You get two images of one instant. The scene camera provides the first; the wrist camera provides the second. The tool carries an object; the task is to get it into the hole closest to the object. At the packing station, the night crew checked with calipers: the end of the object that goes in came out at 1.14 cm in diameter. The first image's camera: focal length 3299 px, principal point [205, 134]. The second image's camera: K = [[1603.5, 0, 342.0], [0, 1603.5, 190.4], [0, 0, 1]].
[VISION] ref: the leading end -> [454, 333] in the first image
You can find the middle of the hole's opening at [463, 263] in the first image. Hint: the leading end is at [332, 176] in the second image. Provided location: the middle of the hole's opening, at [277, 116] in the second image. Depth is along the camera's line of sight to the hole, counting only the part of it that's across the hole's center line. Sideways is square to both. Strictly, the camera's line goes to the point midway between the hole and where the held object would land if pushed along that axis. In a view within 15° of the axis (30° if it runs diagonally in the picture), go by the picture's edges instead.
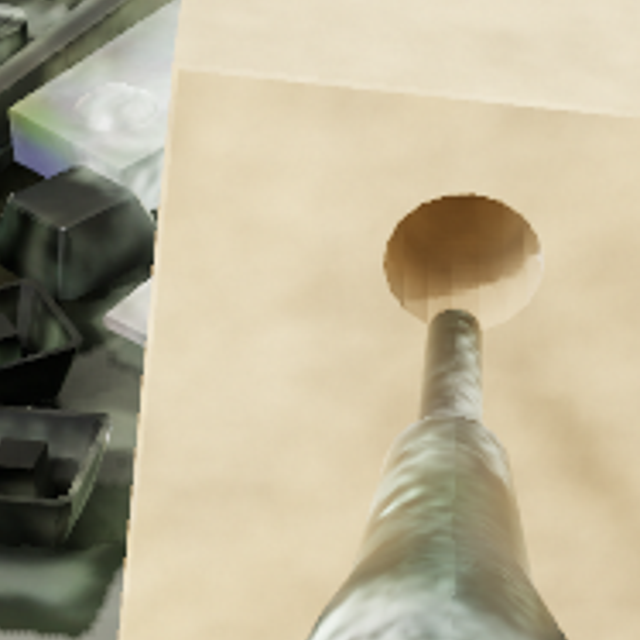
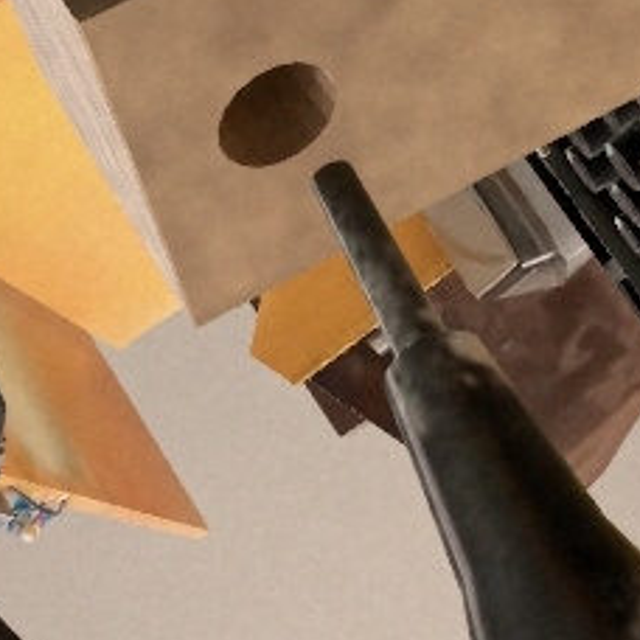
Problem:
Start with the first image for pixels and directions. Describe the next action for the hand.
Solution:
Swing the object's rear end 6.6 degrees further from the camera, pivoting on its leading end. Shift the object 1 mm to the right and 1 mm nearer to the camera. Then guide it straight in.

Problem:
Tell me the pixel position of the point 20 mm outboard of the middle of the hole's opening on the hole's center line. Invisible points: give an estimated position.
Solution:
[466, 399]

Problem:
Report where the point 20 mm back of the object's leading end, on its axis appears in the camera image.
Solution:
[448, 452]

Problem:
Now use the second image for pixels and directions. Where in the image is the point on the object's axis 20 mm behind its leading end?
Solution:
[418, 338]

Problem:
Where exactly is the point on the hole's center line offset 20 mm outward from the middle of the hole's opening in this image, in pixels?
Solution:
[376, 250]

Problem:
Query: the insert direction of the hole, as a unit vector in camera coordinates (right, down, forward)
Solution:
[-0.47, -0.63, 0.62]

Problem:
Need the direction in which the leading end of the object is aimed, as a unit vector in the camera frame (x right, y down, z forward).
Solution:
[-0.38, -0.71, 0.60]

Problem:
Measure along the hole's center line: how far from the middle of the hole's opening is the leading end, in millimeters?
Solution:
9 mm

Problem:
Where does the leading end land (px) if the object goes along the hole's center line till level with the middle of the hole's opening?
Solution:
[287, 116]

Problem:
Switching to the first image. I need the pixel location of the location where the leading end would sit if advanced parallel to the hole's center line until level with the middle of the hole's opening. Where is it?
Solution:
[453, 272]

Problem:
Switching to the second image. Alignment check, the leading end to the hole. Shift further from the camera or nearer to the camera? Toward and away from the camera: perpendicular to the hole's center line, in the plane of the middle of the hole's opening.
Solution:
Nearer
